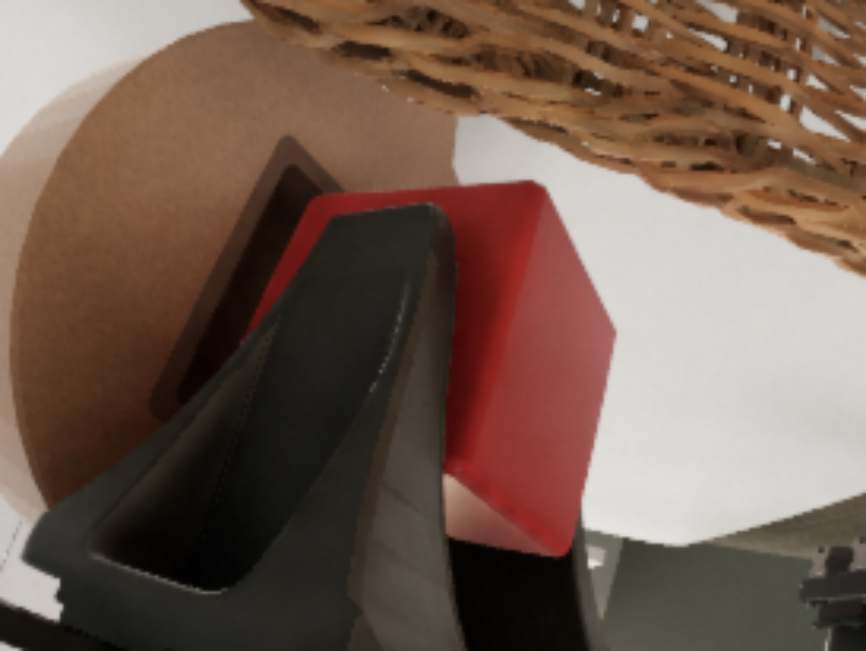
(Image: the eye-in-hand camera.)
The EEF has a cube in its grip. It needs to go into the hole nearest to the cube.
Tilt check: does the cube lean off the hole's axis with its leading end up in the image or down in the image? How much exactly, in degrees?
1° down
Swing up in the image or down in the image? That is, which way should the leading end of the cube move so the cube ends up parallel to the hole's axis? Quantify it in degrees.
1° up
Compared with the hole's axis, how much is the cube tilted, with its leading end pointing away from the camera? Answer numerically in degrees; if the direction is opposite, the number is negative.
-4
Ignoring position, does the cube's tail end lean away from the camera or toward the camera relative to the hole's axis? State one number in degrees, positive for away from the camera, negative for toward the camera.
+4
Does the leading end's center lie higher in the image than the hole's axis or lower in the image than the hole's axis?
Lower
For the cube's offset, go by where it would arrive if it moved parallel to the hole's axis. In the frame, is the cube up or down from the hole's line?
It's down from the line in the frame.
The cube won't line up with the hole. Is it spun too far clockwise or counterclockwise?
It's spun 4° too far clockwise.
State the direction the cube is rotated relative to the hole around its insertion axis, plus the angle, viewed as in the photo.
clockwise, 4°
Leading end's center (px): x=329, y=363
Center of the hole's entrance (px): x=318, y=338
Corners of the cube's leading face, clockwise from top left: x=310, y=191, x=420, y=323, x=351, y=515, x=199, y=416
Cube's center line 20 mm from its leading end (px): x=413, y=371
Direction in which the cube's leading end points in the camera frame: [-0.84, 0.09, 0.53]
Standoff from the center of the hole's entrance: 3.9 mm
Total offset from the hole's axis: 4.9 mm
